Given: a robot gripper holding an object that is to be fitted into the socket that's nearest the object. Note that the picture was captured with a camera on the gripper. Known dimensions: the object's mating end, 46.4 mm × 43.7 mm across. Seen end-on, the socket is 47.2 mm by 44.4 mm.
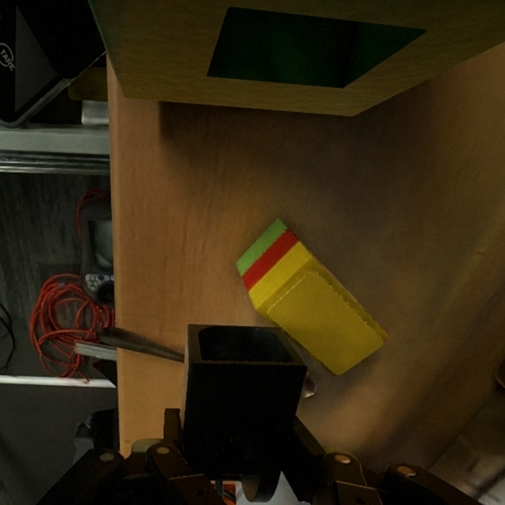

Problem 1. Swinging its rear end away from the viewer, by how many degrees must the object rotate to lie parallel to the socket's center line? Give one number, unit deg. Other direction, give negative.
-3
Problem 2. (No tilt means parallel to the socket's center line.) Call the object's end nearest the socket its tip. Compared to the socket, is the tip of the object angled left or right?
Left.
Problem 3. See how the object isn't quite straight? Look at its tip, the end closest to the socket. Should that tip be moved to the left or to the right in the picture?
Right
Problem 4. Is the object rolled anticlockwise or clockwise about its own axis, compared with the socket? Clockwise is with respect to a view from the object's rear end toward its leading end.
anticlockwise
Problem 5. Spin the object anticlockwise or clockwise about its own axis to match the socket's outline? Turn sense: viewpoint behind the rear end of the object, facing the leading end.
clockwise
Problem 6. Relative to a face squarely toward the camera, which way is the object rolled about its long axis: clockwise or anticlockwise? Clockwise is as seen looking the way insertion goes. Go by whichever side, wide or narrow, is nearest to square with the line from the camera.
clockwise
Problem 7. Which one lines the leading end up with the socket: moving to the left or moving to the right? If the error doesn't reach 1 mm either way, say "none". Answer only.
none
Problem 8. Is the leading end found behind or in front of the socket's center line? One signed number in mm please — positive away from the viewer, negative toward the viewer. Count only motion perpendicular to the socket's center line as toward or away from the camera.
14.3
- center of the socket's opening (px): (297, 56)
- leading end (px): (241, 343)
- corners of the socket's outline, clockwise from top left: (227, 7), (437, 24), (343, 88), (205, 77)
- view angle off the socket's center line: 74 deg
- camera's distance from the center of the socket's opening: 14.1 cm
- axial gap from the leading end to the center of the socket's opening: 83.6 mm
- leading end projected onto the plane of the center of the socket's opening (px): (291, 74)
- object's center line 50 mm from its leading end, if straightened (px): (221, 444)
